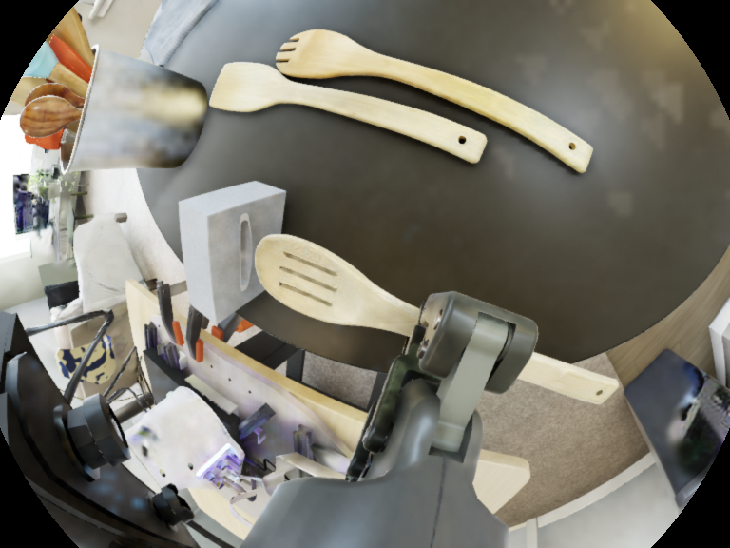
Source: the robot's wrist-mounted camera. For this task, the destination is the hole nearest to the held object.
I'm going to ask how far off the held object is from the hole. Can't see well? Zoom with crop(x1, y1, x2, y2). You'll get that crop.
crop(180, 160, 440, 420)
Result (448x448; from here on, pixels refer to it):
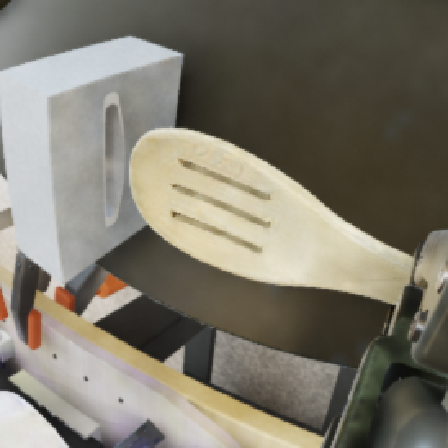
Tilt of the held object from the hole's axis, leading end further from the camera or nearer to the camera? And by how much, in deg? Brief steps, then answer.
If it were straight, the held object would be seen about 55° from end-on
It's seen about 57° from end-on
Its tail end leans 57 - 55 = 2° further from the camera, so its leading end points nearer to the camera
=> 2° nearer
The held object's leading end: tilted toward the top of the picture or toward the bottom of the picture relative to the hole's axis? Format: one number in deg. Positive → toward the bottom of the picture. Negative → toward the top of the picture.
3
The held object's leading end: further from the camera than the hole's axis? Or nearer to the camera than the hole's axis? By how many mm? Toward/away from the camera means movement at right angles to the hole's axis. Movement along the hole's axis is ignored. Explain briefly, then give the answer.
Leading end at (130, 168), hole at (114, 162)
Gap along the axis ≈ 12.9 mm
Pushed straight in, it lands at (110, 157)
Its miss has a component of 6.0 px nearer to the camera
Scale that way ≈ 1.32 px/mm
Offset = 6.0 / 1.32 = 4.5 mm
=> 4.5 mm nearer
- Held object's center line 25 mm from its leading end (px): (176, 188)
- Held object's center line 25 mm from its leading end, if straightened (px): (173, 191)
